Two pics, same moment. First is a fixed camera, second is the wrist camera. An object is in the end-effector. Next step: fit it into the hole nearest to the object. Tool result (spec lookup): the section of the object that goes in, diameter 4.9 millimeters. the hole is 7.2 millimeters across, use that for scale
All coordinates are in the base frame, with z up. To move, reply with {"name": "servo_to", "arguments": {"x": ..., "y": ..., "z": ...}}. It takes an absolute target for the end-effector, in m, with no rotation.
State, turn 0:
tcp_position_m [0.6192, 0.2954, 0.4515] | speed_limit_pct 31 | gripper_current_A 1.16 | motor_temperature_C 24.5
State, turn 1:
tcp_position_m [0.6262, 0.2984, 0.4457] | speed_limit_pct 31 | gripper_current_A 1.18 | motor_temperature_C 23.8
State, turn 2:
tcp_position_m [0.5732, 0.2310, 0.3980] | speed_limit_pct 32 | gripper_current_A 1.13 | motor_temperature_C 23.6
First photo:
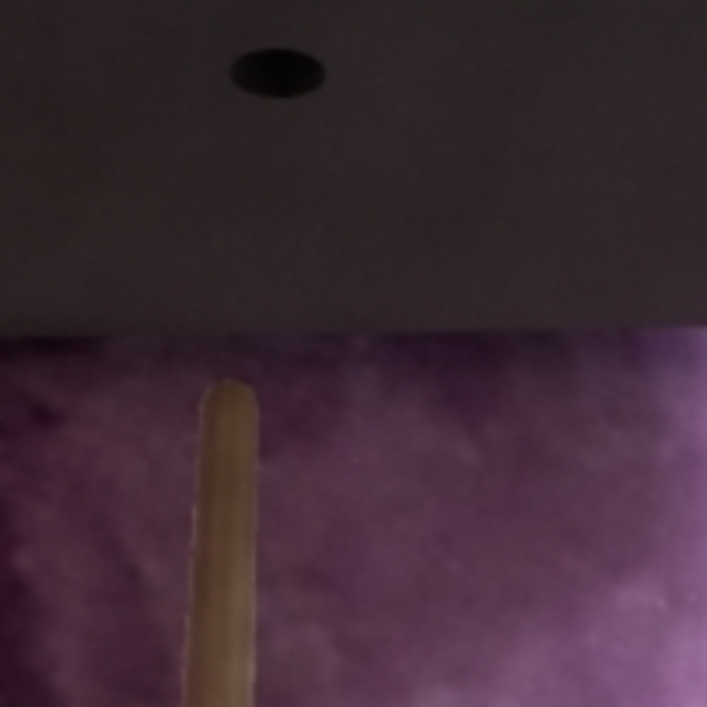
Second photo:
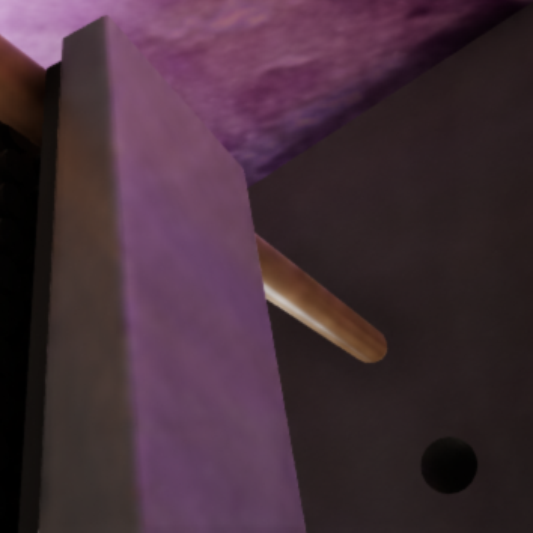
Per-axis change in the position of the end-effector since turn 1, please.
[-0.0530, -0.0674, -0.0477]

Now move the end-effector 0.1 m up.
{"name": "servo_to", "arguments": {"x": 0.5732, "y": 0.2310, "z": 0.4980}}
